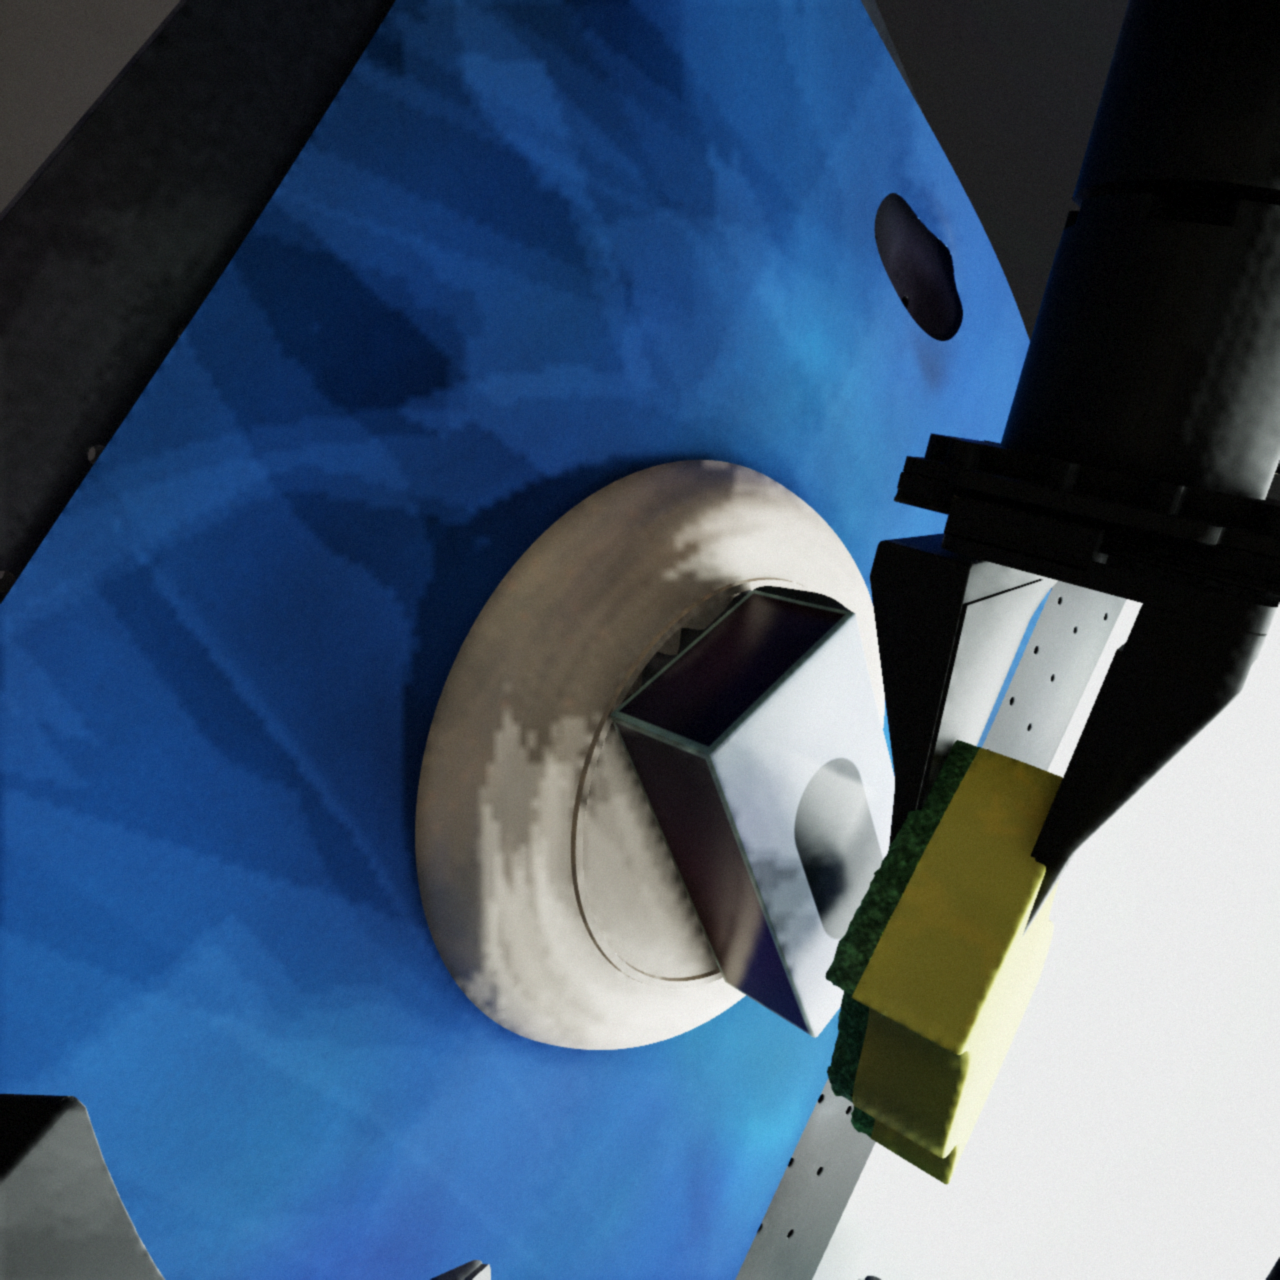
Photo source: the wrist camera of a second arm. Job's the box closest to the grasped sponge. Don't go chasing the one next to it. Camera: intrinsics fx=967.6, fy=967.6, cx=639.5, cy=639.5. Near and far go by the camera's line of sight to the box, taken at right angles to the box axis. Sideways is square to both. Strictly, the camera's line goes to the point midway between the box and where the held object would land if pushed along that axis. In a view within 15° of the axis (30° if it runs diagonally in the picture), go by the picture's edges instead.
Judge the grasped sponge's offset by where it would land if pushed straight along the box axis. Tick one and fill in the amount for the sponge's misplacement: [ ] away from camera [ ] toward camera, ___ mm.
Toward camera, 6 mm

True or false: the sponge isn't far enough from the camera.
True

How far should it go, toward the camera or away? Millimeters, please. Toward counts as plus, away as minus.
-6 mm

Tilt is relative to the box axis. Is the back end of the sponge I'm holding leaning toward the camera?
No.

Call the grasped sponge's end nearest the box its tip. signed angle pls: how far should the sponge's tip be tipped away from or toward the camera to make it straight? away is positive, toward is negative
+15.3°

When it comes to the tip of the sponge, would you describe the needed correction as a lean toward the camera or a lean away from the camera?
Away

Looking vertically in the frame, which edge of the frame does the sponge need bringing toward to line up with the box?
The top edge

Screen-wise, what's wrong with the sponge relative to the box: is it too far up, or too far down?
It's too far down on the screen.
